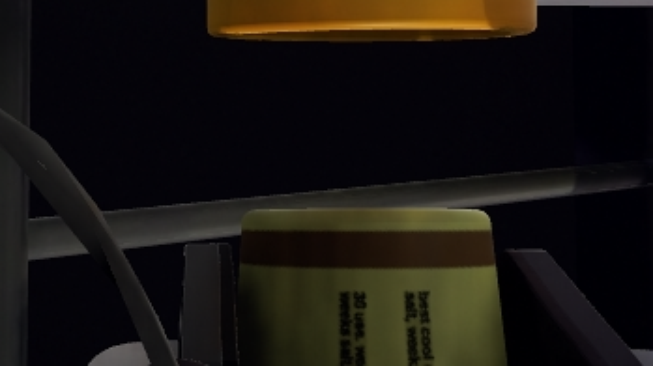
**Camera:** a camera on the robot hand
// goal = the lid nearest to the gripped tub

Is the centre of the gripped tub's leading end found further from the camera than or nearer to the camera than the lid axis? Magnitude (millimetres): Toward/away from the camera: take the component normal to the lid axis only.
Can't tell exactly from this view: somewhere between 19 mm nearer and 9 mm further. A closer look or another angle would help.

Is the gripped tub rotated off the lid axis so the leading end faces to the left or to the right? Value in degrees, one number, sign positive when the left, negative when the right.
+2

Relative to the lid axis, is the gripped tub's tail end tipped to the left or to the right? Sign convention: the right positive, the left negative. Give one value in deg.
+2

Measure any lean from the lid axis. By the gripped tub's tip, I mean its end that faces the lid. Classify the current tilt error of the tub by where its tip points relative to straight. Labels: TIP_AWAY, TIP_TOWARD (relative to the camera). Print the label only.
TIP_AWAY

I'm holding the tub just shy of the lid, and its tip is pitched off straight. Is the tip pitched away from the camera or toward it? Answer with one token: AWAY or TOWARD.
AWAY
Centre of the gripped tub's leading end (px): (363,209)
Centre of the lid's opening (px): (367,34)
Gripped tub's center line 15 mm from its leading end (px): (366,309)
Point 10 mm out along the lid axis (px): (367,97)
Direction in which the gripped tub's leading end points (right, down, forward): [0.00, -0.98, 0.18]

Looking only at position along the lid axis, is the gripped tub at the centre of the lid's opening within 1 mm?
No
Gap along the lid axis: 27 mm
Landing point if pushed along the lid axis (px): (362,34)
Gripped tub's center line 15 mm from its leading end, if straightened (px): (363,307)
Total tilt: 8°
